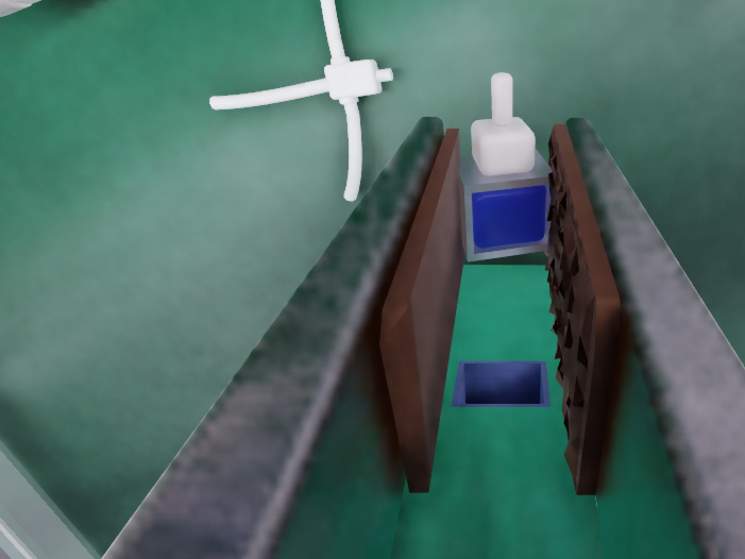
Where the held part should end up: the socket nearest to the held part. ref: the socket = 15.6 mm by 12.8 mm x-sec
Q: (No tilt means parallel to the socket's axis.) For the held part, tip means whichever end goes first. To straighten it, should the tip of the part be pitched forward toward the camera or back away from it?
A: The tip should be pitched forward toward the camera.
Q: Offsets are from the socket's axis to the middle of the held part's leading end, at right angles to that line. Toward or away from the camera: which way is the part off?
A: Away from the camera
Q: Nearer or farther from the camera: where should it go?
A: nearer
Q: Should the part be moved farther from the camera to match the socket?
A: No
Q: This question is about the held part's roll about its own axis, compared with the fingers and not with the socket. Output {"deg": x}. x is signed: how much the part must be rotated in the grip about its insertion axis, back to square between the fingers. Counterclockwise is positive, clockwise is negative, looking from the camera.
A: {"deg": -15}
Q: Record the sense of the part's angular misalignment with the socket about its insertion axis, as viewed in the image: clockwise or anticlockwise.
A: anticlockwise
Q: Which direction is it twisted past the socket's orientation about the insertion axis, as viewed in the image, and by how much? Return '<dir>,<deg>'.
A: counterclockwise,15
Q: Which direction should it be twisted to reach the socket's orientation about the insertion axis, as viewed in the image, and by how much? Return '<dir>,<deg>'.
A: clockwise,15
